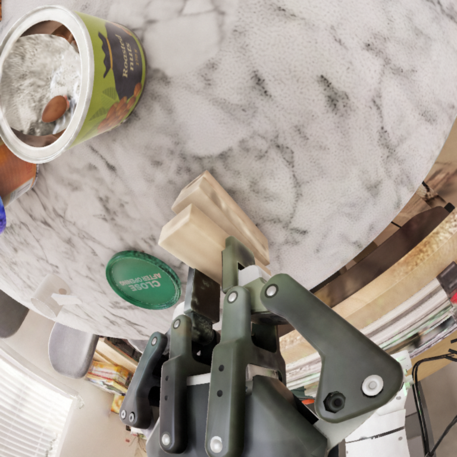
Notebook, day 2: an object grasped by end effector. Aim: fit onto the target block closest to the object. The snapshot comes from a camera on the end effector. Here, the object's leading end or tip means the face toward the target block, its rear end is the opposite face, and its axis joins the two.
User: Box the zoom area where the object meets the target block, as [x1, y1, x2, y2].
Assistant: [130, 130, 320, 320]
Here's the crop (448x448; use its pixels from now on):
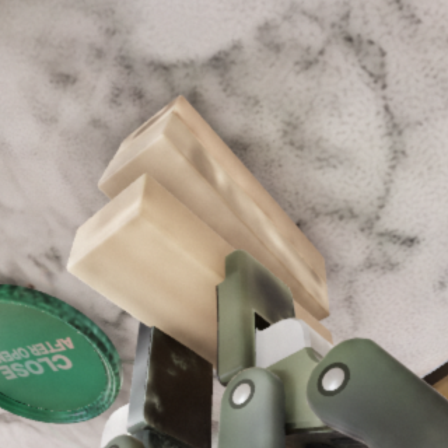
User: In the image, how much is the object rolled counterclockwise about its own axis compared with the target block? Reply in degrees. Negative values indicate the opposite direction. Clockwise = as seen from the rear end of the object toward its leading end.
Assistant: 1.3
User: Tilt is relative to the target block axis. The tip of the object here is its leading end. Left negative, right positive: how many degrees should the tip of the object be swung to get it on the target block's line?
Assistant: 6.5°
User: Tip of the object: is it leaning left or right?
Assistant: Left.
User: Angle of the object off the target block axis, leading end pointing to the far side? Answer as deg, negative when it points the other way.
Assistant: -3.6
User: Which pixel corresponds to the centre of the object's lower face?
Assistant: [216, 286]
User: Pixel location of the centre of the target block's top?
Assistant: [220, 256]
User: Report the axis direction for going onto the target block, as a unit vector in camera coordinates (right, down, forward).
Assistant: [0.07, -0.57, 0.82]
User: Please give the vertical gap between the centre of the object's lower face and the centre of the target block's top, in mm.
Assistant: 11.0 mm
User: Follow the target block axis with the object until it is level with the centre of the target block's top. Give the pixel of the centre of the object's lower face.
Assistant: [219, 260]
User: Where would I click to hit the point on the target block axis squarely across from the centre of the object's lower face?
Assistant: [217, 281]
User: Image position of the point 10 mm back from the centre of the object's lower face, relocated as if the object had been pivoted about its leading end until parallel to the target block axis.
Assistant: [212, 312]
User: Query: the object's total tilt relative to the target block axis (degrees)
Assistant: 7.4 degrees
